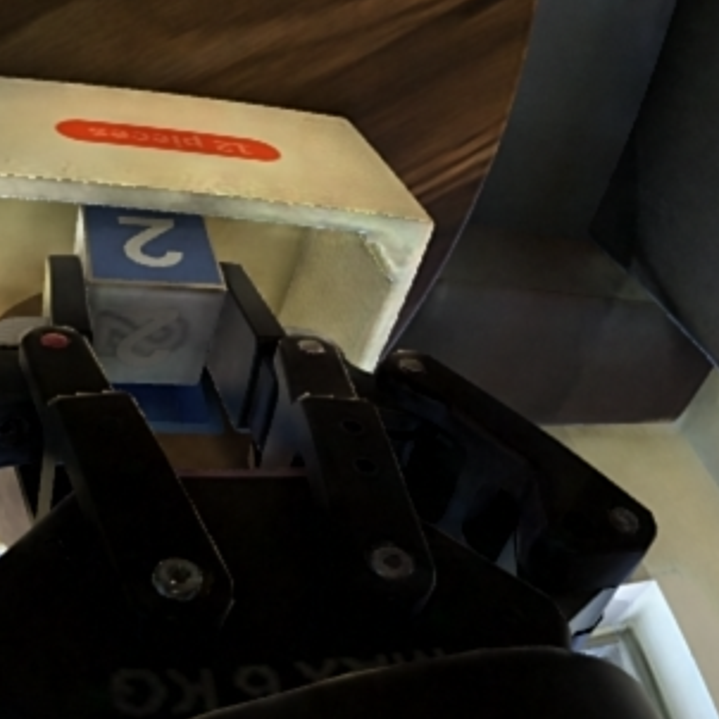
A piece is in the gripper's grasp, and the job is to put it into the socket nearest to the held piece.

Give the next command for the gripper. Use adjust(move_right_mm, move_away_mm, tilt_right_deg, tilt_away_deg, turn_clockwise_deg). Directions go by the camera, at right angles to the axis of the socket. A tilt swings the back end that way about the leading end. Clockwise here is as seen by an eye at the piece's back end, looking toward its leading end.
adjust(2.3, -9.4, 0, 5, 0)
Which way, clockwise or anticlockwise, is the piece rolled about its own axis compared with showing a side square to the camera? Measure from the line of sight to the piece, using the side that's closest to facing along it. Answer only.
anticlockwise
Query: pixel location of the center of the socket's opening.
(133,372)
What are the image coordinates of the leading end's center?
(130,340)
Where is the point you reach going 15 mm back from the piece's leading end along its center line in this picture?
(140,293)
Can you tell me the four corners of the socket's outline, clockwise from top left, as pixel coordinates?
(62,325), (188,333), (210,424), (67,416)
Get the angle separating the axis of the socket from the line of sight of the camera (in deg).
50
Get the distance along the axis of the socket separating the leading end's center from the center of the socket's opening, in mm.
1.5
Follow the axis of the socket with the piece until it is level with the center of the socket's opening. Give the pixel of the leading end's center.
(129,345)
